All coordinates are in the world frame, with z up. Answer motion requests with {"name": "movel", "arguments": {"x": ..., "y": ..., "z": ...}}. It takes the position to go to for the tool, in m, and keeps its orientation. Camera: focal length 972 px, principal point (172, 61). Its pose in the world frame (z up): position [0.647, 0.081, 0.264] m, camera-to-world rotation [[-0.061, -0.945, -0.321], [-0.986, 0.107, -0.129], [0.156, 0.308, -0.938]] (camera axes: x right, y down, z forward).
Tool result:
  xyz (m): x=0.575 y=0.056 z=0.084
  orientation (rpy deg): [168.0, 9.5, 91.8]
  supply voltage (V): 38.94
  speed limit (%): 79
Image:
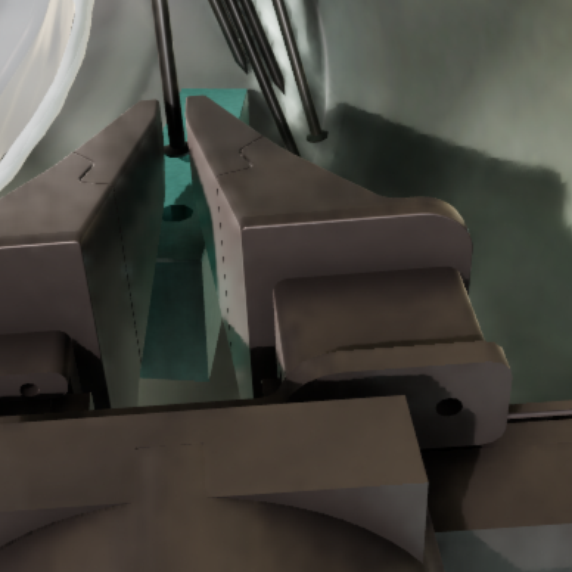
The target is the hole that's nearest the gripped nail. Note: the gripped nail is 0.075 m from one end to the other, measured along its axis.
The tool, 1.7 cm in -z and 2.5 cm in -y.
{"name": "movel", "arguments": {"x": 0.575, "y": 0.031, "z": 0.067}}
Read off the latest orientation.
[168.0, 9.5, 91.8]
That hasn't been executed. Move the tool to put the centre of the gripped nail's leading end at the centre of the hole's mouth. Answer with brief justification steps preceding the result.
Now at x=0.575 y=0.056 z=0.084
Move by x=-0.013 y=0.002 z=0.001
x: 0.575 - 0.013 = 0.562
y: 0.056 + 0.002 = 0.058
z: 0.084 + 0.001 = 0.085
=> {"name": "movel", "arguments": {"x": 0.562, "y": 0.058, "z": 0.085}}
